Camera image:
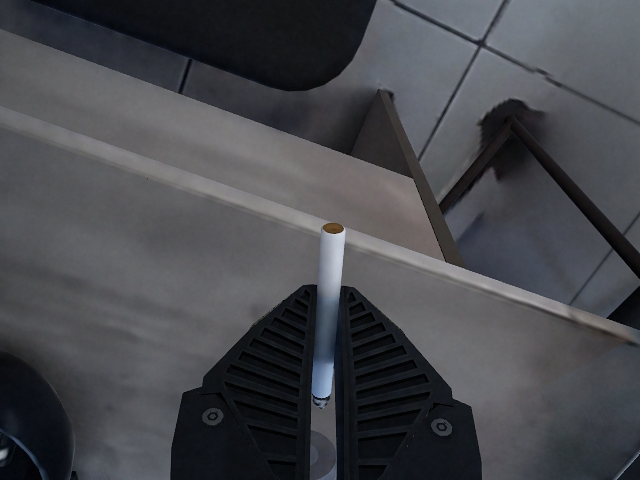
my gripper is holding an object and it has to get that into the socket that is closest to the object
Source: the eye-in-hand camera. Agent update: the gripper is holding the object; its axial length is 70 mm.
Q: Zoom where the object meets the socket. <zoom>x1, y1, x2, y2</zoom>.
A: <zoom>210, 270, 420, 480</zoom>
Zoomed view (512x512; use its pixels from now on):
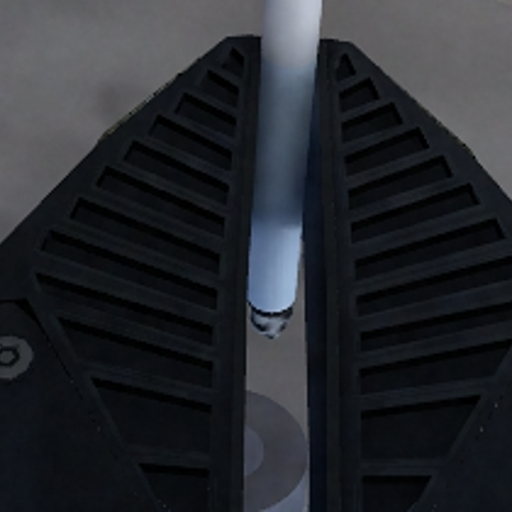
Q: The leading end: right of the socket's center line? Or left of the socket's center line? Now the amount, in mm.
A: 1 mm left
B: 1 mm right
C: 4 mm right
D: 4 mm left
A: C
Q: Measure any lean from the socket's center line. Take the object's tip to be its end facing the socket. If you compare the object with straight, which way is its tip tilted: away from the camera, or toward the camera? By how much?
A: Away from the camera, 6 degrees
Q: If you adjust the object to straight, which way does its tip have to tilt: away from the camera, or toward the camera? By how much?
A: Toward the camera, 6 degrees
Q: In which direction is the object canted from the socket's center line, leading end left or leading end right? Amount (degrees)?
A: 1 degree right
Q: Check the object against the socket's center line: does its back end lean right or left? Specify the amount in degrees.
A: 1 degree left
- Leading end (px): (268, 329)
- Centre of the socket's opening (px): (228, 448)
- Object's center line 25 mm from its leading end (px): (278, 196)
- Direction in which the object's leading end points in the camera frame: [-0.05, 0.83, 0.55]
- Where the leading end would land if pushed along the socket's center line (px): (256, 449)
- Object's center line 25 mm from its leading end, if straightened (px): (283, 182)
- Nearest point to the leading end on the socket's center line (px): (239, 327)
